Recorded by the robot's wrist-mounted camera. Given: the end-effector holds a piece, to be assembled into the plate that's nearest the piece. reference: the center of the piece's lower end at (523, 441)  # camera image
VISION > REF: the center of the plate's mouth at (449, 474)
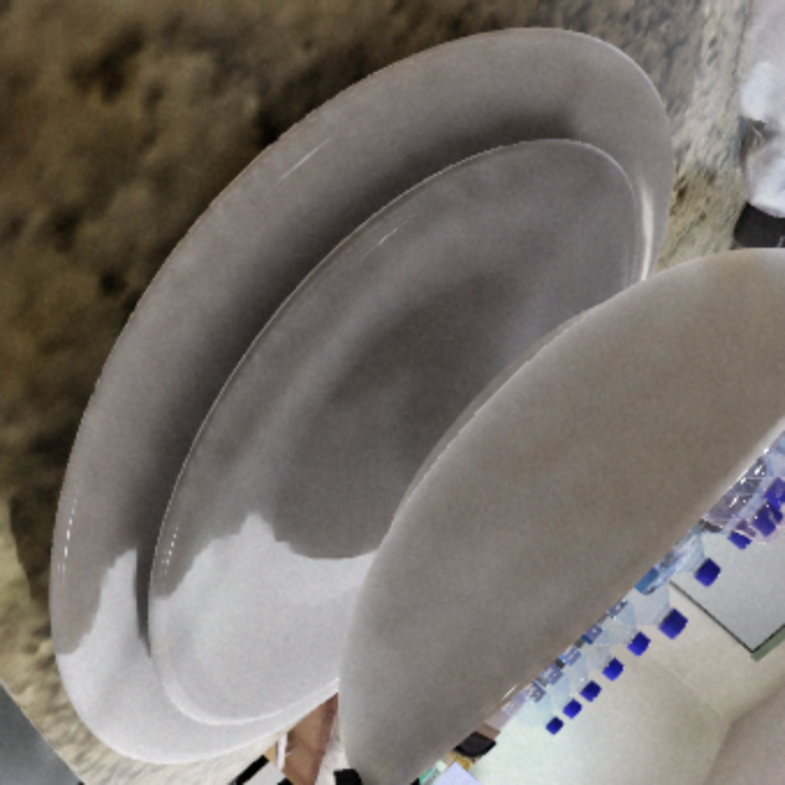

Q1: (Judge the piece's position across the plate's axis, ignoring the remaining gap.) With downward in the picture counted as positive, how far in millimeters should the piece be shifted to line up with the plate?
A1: +22.5 mm
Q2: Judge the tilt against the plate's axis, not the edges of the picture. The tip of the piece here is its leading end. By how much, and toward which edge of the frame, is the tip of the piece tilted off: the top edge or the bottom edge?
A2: 7° toward the top edge
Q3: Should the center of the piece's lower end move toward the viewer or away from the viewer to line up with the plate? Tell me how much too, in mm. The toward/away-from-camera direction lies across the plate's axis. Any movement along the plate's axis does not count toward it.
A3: Unclear from this view: probably between 5.0 mm toward and 5.0 mm away. A closer look or another angle would help.
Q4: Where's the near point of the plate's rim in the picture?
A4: (262, 387)
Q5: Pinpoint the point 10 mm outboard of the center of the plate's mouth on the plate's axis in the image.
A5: (473, 493)
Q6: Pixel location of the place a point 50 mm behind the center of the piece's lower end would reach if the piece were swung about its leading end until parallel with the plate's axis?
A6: (653, 542)
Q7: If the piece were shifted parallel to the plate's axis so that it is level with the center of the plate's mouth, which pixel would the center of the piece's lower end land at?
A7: (491, 418)
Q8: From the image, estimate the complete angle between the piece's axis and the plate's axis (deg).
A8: 7°
